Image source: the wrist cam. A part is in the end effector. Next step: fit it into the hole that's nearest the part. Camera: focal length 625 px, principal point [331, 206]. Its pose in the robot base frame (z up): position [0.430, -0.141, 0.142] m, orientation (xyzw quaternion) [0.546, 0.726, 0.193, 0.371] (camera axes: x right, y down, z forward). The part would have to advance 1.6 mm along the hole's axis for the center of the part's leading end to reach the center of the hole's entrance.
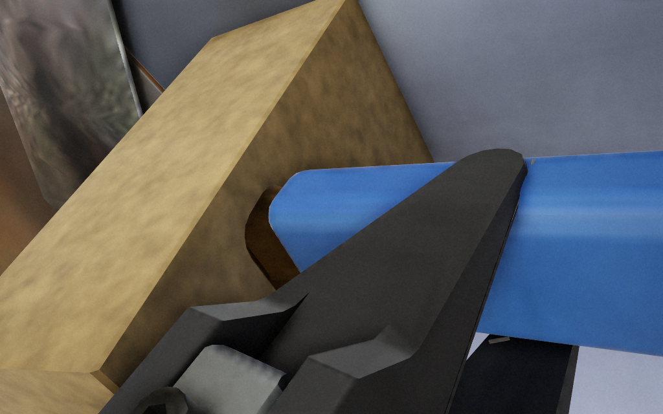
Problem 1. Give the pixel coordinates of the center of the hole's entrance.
[298, 263]
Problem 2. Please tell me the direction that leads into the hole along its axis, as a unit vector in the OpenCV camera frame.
[-0.83, 0.12, 0.54]
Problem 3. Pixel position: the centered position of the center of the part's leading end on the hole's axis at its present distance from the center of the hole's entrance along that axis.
[306, 262]
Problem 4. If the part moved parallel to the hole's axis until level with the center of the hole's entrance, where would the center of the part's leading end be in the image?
[297, 244]
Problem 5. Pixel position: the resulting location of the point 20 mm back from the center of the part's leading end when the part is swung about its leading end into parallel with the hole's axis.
[427, 231]
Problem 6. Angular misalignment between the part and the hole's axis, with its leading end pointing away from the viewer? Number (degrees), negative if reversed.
5.8
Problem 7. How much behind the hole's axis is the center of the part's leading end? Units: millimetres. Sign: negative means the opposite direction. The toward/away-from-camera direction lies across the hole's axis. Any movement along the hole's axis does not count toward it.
0.1
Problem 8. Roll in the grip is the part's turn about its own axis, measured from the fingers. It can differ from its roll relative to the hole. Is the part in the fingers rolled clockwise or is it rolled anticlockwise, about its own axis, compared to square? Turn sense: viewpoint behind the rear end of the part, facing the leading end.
clockwise
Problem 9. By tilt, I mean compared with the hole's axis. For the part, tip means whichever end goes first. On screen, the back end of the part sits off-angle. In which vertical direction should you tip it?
Up
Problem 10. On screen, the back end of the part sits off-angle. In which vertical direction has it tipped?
Down
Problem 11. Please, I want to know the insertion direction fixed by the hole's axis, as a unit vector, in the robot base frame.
[0.59, -0.81, 0.00]
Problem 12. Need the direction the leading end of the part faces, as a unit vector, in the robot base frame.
[0.57, -0.81, -0.15]
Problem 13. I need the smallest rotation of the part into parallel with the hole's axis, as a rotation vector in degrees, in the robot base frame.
[-7, -5, 1]
